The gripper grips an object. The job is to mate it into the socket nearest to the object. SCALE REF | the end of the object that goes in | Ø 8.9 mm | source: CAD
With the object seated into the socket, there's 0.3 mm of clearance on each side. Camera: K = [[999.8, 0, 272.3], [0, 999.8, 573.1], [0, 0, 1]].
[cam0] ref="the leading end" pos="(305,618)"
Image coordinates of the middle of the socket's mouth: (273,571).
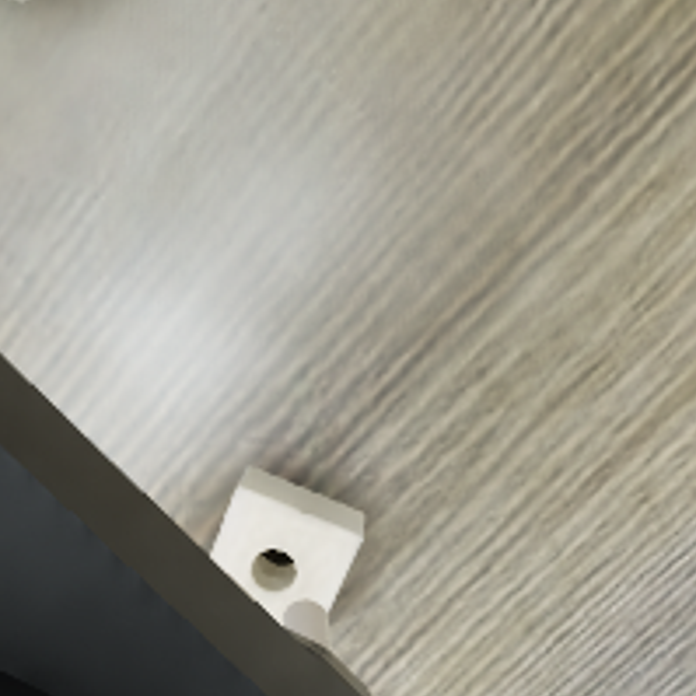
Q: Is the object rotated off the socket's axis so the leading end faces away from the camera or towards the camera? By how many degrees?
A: Can't tell exactly from this view: probably between 25.0° towards and 7.0° away. I'd look again from closer, or from another side.
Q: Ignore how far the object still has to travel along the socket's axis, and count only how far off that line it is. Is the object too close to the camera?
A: Yes.
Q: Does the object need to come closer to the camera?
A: No.
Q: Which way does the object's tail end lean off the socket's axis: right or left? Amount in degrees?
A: Can't tell exactly from this view: somewhere between 9.0° left and 20.0° right. A closer look or another angle would help.
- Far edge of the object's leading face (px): (299,637)
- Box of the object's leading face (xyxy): [282, 597, 328, 638]
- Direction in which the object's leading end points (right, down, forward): [0.01, -0.44, 0.90]
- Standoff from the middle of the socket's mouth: 23.9 mm
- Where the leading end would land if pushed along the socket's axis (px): (315,570)
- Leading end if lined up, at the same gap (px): (258,618)
